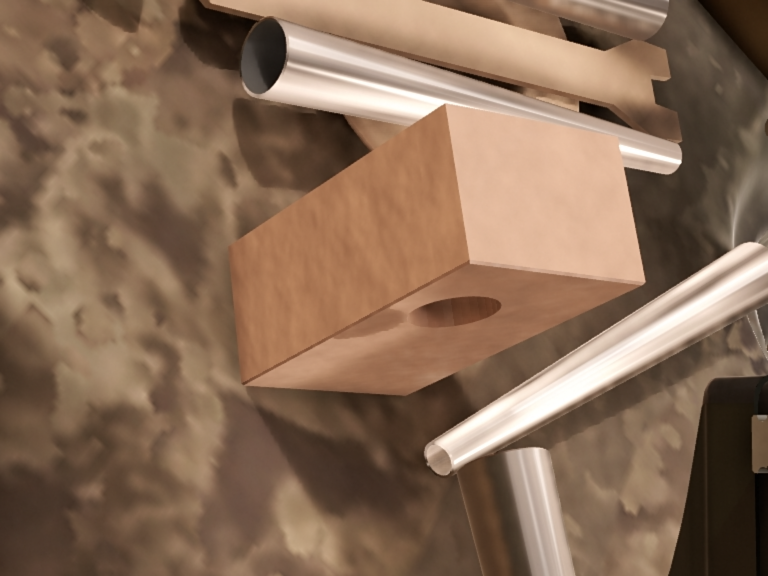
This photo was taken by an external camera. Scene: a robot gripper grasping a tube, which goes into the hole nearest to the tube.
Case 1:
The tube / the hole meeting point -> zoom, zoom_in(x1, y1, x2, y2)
zoom_in(310, 146, 740, 576)
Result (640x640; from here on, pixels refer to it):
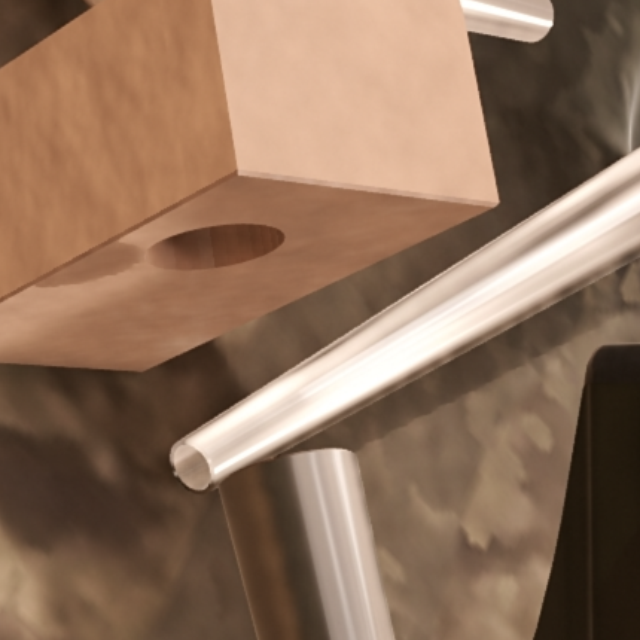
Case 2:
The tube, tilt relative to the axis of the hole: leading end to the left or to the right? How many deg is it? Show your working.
Leading end at (287, 469)
10 mm back along its center line: (302, 535)
If it were straight, that would be at (297, 536)
The difference has a component of 5.0 px to the right
At about 6.9 px/mm, that's 5.0 / 6.9 = 0.7 mm
Its tail end leans asin(0.7 / 10) = 4° that way, so its leading end points to the left
Answer: Left, 4°
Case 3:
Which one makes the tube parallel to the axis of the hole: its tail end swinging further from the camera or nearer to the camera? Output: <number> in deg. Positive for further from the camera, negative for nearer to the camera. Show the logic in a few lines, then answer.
If it were straight, the tube would be seen about 78° from end-on
It's seen about 77° from end-on
Its tail end leans 78 - 77 = 1° nearer to the camera, so its leading end points further from the camera
Answer: 1
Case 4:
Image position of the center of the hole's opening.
(214, 247)
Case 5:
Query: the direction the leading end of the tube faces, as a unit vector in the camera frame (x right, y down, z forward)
[-0.20, -0.92, 0.33]
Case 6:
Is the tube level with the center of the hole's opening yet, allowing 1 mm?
No
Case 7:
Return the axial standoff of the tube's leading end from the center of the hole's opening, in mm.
35.4 mm
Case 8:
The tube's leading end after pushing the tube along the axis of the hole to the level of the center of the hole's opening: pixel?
(251, 241)
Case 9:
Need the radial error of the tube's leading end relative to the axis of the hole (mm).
5.6 mm
